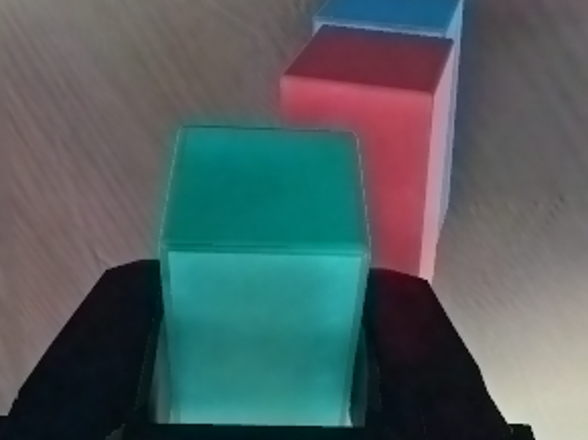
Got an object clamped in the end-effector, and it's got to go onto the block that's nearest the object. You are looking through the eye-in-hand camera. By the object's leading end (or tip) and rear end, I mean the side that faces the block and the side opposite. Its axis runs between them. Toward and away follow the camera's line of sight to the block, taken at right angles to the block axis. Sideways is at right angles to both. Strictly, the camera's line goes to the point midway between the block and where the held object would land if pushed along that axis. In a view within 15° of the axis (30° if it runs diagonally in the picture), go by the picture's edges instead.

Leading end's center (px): x=265, y=251
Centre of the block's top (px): x=350, y=222
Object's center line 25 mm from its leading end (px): x=261, y=364
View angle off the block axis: 36 degrees
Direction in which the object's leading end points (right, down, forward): [-0.01, -0.63, 0.78]
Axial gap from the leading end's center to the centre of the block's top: 14.6 mm
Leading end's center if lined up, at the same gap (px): x=330, y=266
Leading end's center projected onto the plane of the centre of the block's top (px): x=289, y=209
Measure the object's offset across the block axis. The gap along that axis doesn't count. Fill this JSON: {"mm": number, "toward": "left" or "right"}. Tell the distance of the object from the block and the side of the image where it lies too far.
{"mm": 11.8, "toward": "left"}
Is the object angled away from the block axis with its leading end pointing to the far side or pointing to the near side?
Near side
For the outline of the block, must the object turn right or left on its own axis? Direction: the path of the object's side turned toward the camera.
Left
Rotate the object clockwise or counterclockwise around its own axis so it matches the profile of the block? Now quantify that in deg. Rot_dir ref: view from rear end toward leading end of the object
Counterclockwise, 4 degrees
